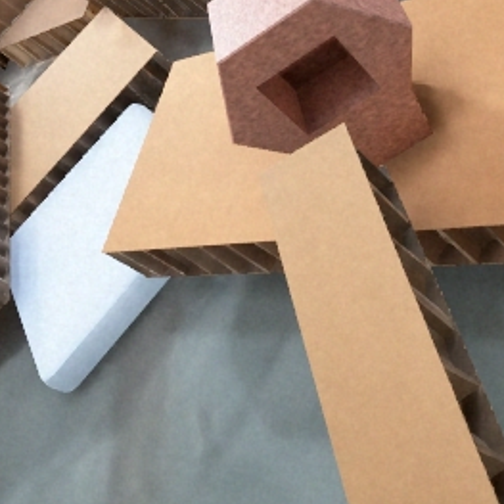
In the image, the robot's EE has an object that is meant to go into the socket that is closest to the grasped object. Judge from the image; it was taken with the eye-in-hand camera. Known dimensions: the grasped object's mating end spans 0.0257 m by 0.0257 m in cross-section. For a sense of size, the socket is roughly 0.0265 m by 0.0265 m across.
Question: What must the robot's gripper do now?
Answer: Tilt the object's rear end 2.7° left and 6.8° closer to the camera, pivoting on its leading end. Turn it 3.0° counterclockwise, as seen from its rear end. Move the object 0.0055 m right and 0.0052 m closer to the camera. Then push it straight in.
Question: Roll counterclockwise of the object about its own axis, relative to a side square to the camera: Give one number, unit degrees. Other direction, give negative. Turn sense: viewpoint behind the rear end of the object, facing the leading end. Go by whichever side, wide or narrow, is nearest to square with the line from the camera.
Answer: 17.4
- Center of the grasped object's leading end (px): [324, 168]
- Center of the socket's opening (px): [320, 88]
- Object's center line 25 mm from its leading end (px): [354, 253]
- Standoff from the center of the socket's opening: 0.0241 m
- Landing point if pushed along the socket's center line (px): [305, 106]
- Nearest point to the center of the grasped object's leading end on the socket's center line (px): [340, 149]
